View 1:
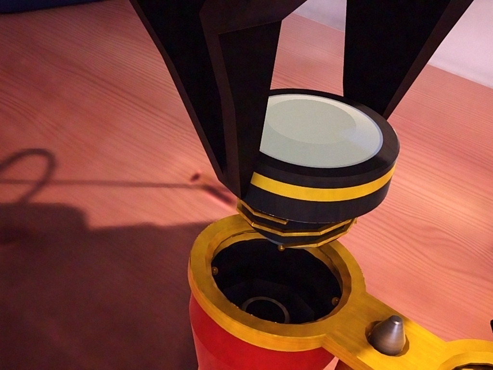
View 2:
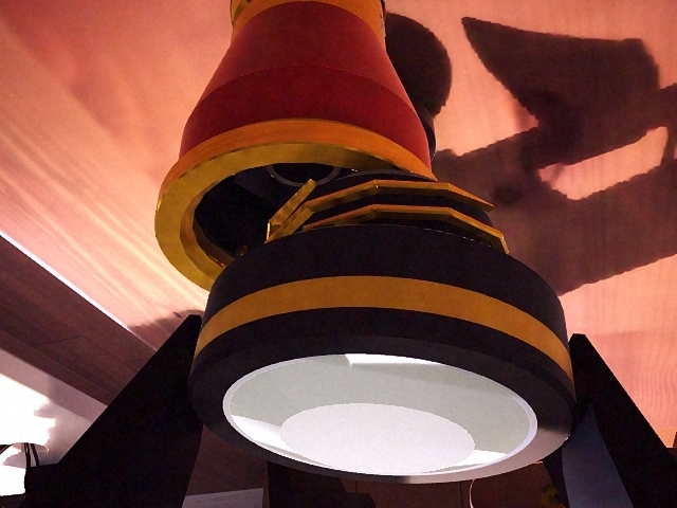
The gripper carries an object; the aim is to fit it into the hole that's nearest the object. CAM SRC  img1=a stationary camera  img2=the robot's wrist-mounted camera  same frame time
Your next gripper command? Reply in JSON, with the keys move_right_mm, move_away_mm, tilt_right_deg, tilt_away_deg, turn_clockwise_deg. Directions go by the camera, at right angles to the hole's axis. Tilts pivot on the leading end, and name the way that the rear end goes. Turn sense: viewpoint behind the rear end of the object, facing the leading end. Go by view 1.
{"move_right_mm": -0.5, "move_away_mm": -18.9, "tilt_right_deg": 5, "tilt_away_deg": 3, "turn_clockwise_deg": 0}
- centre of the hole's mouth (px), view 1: (278, 266)
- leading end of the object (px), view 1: (294, 220)
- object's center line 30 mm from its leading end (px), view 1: (307, 142)
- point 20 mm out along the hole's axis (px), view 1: (294, 214)
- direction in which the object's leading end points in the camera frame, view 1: [-0.08, 0.81, 0.58]
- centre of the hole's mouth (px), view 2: (302, 243)
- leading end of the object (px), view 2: (387, 224)
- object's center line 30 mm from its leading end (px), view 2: (378, 391)
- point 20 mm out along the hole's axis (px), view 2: (300, 341)
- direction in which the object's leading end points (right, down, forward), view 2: [0.09, -0.81, 0.58]
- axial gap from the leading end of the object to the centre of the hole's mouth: 4.4 mm
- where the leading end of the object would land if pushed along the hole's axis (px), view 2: (386, 204)
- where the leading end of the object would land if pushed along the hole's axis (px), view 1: (291, 231)
